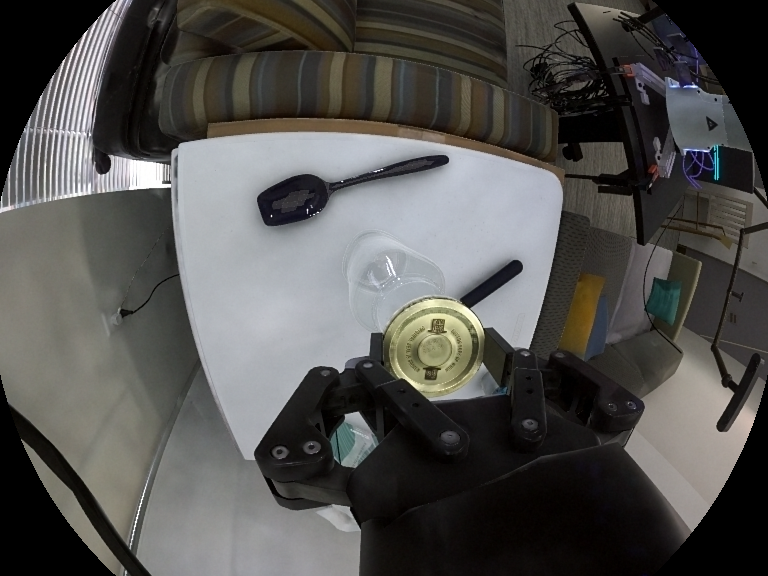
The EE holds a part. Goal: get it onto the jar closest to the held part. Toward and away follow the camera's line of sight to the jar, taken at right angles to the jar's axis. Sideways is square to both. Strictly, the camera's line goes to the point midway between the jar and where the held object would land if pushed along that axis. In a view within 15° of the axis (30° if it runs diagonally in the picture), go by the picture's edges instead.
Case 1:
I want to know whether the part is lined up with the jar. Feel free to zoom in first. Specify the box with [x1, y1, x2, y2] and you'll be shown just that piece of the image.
[310, 250, 510, 450]
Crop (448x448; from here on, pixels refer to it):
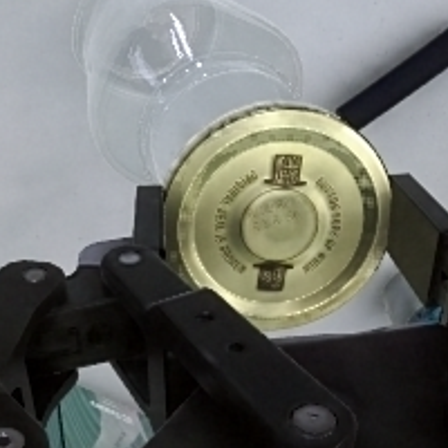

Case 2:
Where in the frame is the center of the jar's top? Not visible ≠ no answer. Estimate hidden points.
[232, 150]

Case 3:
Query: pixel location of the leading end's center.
[273, 213]

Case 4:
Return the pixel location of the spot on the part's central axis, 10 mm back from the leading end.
[280, 226]

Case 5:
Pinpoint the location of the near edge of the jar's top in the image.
[187, 85]

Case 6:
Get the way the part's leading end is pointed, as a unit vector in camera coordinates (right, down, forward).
[-0.01, -0.15, 0.99]

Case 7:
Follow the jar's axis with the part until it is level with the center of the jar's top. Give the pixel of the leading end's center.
[230, 150]

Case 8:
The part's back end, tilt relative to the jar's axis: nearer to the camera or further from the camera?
Nearer

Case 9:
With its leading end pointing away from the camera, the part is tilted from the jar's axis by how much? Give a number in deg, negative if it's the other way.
+17

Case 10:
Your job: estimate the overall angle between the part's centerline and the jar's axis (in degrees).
17°
